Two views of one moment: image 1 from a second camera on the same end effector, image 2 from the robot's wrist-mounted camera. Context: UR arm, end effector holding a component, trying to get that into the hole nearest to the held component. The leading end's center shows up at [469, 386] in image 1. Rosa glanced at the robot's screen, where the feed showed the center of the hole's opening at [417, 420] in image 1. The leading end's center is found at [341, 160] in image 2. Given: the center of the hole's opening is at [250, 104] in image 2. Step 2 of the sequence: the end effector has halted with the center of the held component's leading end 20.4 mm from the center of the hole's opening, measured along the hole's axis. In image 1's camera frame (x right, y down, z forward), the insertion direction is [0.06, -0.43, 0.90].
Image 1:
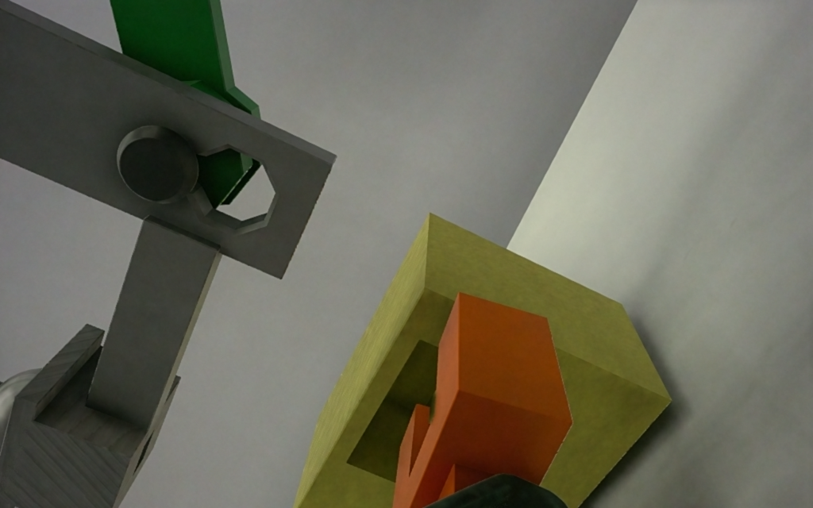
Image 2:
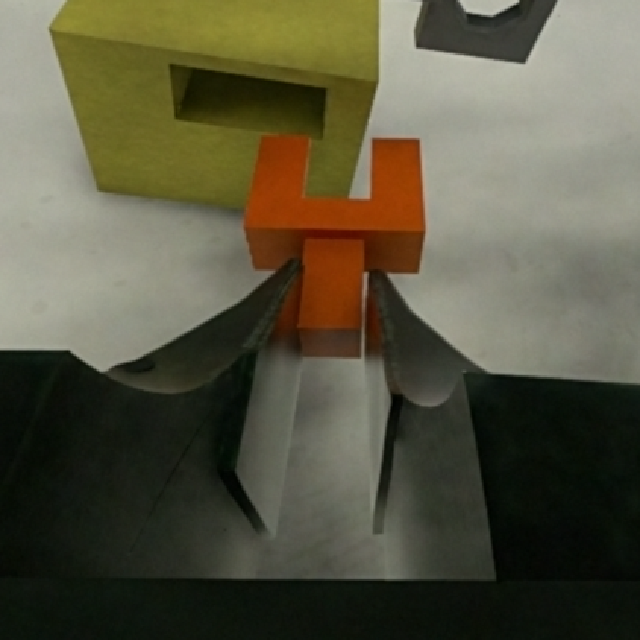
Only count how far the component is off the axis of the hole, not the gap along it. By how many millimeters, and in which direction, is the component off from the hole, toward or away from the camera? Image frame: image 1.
28.7 mm toward the camera
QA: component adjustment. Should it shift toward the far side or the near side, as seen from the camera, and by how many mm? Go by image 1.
Far side, 28.7 mm
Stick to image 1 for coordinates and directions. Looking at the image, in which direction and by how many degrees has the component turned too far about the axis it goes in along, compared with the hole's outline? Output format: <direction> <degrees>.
counterclockwise 10
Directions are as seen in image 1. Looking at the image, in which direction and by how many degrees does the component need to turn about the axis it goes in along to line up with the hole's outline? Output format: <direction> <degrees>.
clockwise 10
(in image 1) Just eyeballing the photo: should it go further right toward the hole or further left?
It should go further left.
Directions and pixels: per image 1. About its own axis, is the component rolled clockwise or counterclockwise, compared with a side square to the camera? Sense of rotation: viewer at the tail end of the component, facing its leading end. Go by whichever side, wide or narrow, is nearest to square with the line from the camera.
Clockwise
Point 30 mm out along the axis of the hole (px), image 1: [412, 502]
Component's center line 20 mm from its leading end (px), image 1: [470, 445]
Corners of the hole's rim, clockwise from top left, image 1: [419, 339], [497, 373], [416, 491], [345, 462]
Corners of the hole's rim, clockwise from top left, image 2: [168, 63], [331, 88], [321, 140], [175, 119]
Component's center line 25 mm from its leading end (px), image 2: [337, 223]
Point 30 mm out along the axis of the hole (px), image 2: [235, 171]
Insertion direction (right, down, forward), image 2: [0.02, -0.77, 0.64]
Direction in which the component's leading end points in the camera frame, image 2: [0.03, -0.76, 0.65]
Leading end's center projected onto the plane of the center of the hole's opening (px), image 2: [343, 116]
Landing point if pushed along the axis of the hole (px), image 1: [466, 339]
